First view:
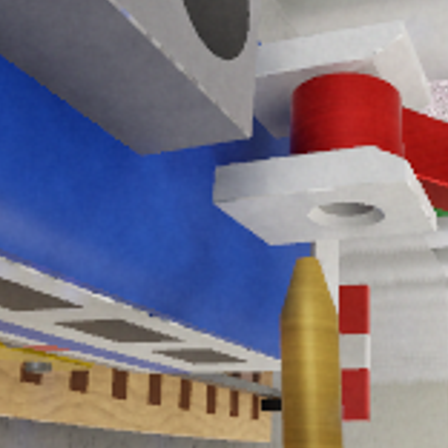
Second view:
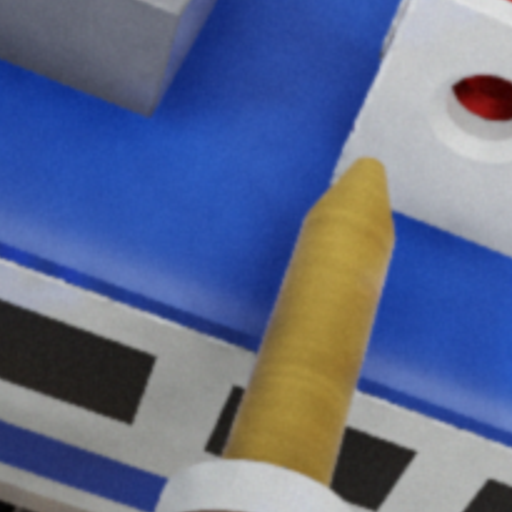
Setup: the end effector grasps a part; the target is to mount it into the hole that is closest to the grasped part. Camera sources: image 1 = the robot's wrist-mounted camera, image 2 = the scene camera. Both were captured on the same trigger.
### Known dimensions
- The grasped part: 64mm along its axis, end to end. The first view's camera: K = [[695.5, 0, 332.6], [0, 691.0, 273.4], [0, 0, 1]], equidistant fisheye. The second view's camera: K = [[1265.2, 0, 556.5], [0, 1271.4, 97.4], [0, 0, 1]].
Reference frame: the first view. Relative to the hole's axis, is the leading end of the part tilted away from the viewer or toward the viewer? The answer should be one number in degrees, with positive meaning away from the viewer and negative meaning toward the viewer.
-0.3
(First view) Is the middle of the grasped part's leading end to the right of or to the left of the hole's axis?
Left
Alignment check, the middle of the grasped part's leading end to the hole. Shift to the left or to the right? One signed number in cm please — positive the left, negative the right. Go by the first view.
-0.55
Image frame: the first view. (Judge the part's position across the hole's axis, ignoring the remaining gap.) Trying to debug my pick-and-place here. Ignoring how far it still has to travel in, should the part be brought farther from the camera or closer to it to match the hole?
Farther
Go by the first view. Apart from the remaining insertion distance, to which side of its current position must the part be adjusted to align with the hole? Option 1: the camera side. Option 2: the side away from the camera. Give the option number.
2
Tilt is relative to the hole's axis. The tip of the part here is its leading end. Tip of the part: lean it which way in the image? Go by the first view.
Right
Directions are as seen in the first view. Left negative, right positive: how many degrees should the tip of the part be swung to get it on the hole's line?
3.9°
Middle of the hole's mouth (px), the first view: (347,214)
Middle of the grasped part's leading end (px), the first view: (307,260)
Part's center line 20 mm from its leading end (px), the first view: (311,405)
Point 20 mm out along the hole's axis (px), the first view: (343,345)
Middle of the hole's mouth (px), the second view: (487,117)
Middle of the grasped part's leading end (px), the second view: (368,169)
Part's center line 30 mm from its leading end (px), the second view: (282,449)
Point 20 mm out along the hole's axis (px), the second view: (443,277)
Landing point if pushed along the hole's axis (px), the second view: (393,100)
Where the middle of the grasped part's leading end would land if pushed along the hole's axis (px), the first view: (310,196)
